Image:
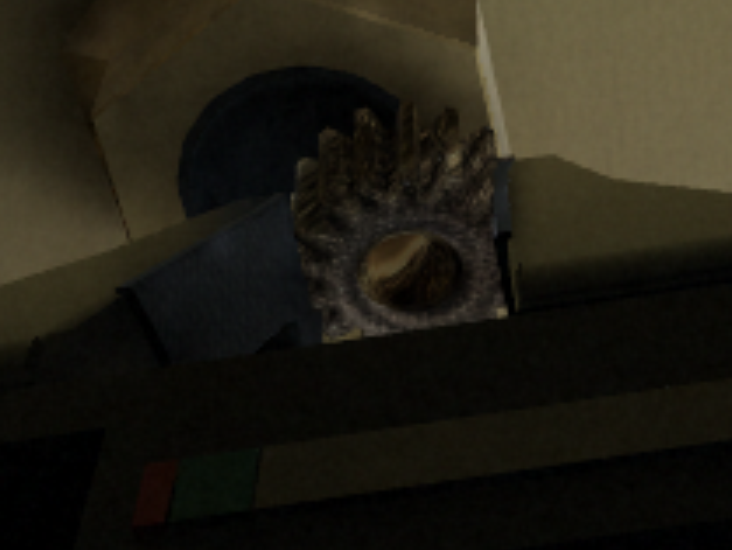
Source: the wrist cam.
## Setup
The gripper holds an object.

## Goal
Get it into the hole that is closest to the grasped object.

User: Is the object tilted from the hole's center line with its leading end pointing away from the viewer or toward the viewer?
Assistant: Toward
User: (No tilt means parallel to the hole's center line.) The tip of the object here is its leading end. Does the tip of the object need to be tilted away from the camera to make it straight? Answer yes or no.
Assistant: yes
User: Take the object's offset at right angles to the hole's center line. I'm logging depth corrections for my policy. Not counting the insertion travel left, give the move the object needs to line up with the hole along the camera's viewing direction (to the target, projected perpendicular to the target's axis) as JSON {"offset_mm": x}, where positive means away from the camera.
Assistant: {"offset_mm": 1.3}
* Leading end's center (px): [408, 197]
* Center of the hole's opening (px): [308, 183]
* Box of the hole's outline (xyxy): [190, 76, 427, 284]
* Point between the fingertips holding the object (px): [411, 245]
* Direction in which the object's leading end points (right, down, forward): [-0.07, -0.56, 0.83]
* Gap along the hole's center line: 3.4 mm
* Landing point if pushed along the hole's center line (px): [408, 179]
